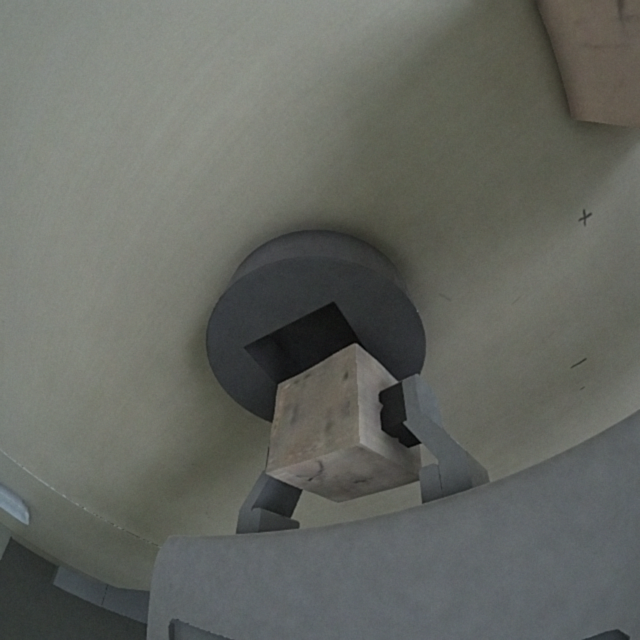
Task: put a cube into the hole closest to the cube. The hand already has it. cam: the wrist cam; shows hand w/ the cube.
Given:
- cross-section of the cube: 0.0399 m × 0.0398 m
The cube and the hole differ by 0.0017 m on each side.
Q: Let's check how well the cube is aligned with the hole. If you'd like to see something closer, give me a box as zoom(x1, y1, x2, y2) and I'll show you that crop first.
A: zoom(160, 220, 490, 550)
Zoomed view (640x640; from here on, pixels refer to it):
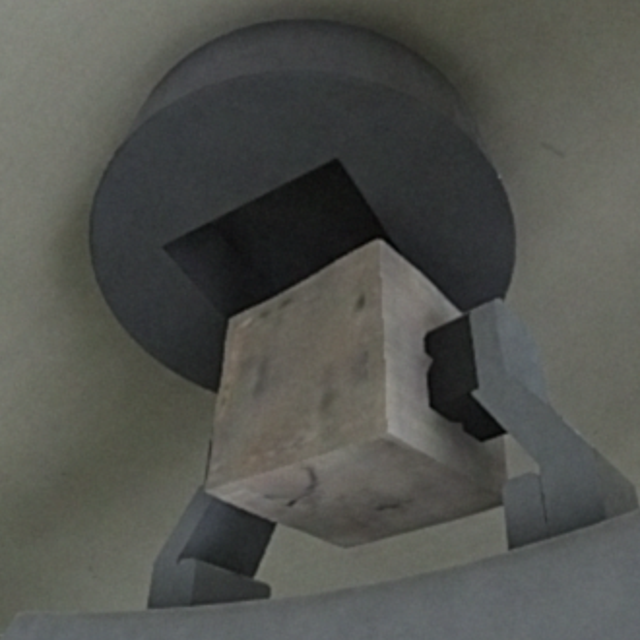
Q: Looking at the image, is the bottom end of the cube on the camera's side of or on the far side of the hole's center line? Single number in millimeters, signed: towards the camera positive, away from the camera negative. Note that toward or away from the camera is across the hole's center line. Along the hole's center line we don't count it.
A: -7.4
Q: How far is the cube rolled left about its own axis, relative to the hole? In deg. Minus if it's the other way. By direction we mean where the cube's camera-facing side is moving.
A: 10
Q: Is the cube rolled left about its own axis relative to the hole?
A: yes
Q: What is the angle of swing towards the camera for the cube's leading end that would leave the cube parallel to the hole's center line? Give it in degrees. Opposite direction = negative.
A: -8
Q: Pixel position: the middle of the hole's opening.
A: [300, 277]
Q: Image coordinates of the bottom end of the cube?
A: [360, 327]
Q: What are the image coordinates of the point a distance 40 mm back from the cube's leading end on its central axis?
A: [362, 503]
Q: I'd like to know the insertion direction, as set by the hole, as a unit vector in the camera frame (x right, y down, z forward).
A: [0.03, -0.54, 0.84]
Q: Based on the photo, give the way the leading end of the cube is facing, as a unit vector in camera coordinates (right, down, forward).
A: [0.04, -0.66, 0.75]
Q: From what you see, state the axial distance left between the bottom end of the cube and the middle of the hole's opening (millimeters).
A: 8.1 mm
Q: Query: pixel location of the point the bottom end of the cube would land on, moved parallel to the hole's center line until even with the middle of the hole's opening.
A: [359, 302]
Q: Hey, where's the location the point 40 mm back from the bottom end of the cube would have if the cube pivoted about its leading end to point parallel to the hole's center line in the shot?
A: [367, 489]
